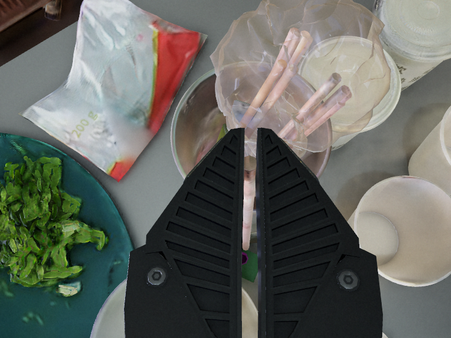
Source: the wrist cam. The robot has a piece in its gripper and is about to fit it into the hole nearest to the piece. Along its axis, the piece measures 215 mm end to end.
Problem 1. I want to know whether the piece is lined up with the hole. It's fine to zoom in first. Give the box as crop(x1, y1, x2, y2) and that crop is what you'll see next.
crop(210, 190, 310, 290)
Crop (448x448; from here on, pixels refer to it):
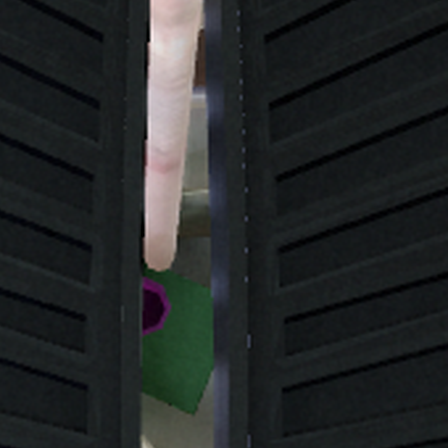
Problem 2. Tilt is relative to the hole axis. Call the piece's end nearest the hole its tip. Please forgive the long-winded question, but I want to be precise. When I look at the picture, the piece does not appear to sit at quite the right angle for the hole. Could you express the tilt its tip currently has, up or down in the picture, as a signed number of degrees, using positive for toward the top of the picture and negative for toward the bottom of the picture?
-4°
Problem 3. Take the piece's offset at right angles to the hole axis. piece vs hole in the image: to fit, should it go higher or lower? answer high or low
low
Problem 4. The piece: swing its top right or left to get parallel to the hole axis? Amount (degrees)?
1° left
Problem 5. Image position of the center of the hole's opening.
(141, 306)
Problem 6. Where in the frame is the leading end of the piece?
(159, 256)
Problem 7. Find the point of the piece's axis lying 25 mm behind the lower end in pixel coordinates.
(159, 237)
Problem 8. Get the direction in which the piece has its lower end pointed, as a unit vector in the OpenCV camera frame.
[0.04, 0.31, 0.95]
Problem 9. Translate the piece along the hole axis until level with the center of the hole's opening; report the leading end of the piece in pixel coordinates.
(159, 258)
